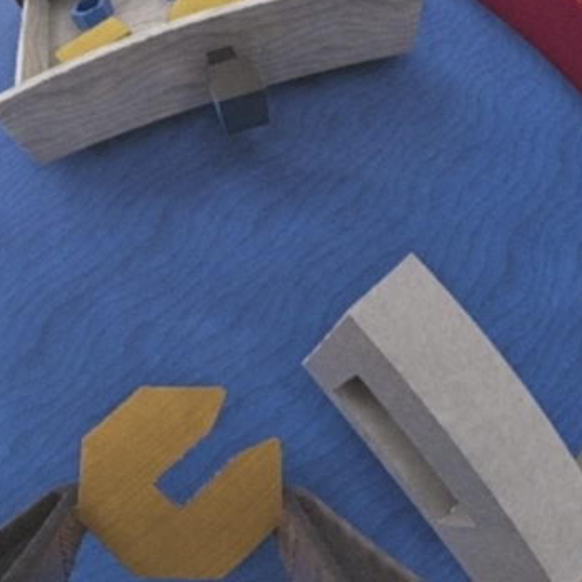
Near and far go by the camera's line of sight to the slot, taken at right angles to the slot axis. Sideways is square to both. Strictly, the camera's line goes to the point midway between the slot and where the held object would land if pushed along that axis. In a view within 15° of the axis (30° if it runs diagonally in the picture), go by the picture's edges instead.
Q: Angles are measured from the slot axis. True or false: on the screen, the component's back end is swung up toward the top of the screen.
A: False
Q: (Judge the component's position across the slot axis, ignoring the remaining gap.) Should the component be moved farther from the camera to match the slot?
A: No
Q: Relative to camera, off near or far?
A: Far
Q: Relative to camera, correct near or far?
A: Near
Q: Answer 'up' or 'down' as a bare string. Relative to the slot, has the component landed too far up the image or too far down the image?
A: up
